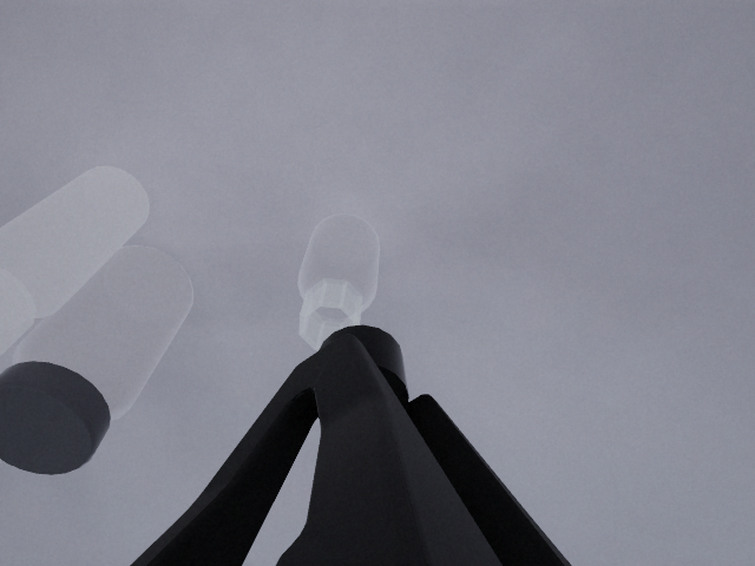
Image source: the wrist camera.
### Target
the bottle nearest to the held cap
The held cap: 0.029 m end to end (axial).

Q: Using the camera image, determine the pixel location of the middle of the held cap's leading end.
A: (359, 360)

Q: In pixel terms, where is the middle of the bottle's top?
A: (328, 327)

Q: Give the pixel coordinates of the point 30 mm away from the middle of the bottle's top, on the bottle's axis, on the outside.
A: (310, 423)

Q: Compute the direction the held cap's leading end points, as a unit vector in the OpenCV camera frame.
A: [-0.04, -0.47, 0.88]

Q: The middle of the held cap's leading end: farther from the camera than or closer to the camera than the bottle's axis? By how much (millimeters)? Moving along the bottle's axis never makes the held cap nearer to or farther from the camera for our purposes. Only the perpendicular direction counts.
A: 2.6 mm farther

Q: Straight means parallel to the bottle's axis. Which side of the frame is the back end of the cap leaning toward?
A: Right

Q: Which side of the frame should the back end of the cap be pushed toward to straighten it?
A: Left

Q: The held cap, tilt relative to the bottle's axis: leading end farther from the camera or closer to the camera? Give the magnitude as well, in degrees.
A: 2° farther

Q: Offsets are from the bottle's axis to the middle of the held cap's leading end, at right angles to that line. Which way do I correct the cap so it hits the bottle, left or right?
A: left

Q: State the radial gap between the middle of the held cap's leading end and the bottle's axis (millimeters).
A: 8.2
